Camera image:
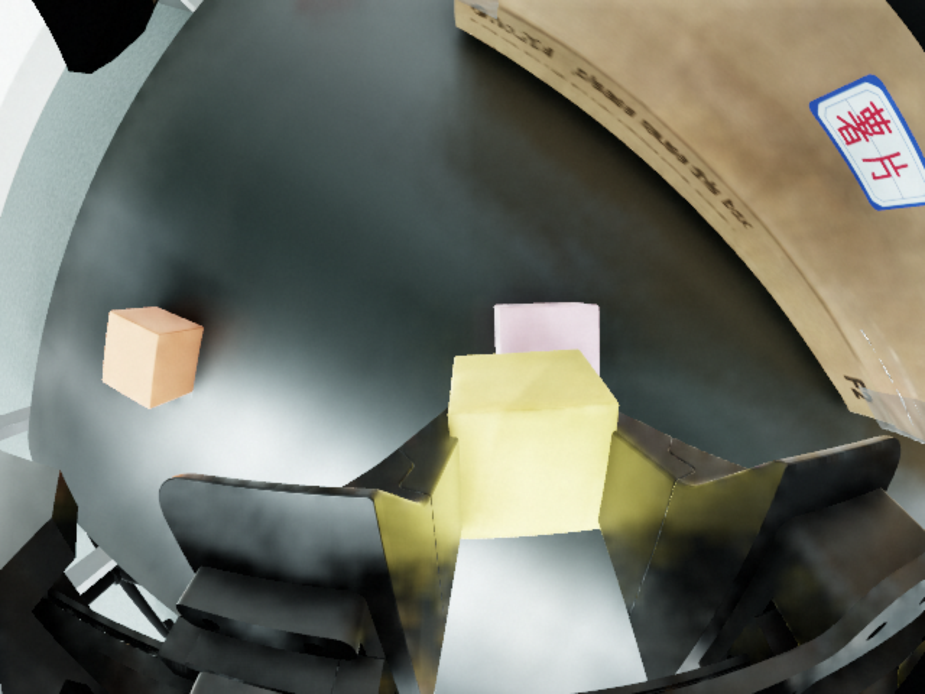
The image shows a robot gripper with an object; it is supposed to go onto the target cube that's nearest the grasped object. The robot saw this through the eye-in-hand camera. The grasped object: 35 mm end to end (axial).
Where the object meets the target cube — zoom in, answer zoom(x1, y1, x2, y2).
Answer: zoom(350, 260, 670, 580)
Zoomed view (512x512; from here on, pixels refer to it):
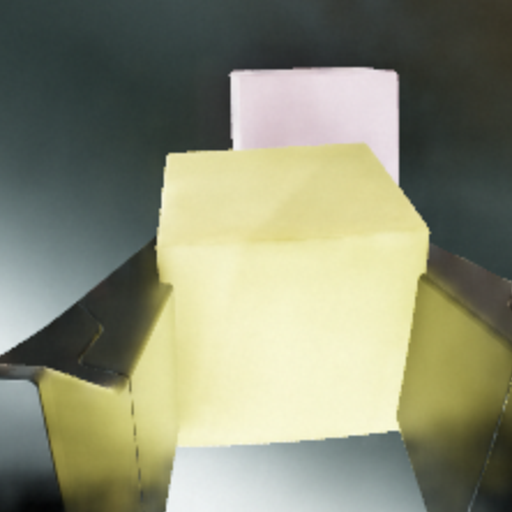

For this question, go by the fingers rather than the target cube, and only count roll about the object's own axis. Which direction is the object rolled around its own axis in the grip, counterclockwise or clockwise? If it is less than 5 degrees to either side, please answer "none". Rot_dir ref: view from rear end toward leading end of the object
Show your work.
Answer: Across its leading end, its midline runs from [173, 242] to [364, 229]
Square in the fingers, that would run from [173, 238] to [364, 232]
So it's rolled about 2° counterclockwise
Final answer: none

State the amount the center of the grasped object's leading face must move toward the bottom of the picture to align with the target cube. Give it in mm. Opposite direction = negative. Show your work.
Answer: Leading end at [270, 236], target cube at [322, 155]
Gap along the axis ≈ 22.2 mm
Pushed straight on, it lands at [258, 208]
Its miss has a component of 52.9 px toward the bottom of the picture
Scale that way ≈ 4.63 px/mm
Offset = 52.9 / 4.63 = 11.4 mm
Final answer: -11.4

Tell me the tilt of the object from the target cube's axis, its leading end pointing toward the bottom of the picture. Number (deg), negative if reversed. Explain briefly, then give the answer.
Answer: Leading end at [270, 236]
30 mm back along its center line: [290, 330]
If it were straight, that would be at [293, 295]
The difference has a component of 37.3 px toward the bottom of the picture
At about 6.6 px/mm, that's 37.3 / 6.6 = 5.7 mm
Its rear end leans asin(5.7 / 30) = 11° that way, so its leading end points toward the top of the picture
Final answer: -11

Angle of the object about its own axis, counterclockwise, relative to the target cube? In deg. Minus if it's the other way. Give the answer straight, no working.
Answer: 1

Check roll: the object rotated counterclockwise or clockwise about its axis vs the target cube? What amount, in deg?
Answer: counterclockwise, 1 degree

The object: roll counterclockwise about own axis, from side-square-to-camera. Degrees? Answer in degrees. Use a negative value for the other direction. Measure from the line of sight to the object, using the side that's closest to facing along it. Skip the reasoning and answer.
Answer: -10

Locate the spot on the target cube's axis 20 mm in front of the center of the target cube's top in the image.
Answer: [342, 172]

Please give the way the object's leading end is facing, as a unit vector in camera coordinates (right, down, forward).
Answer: [0.03, -0.31, 0.95]
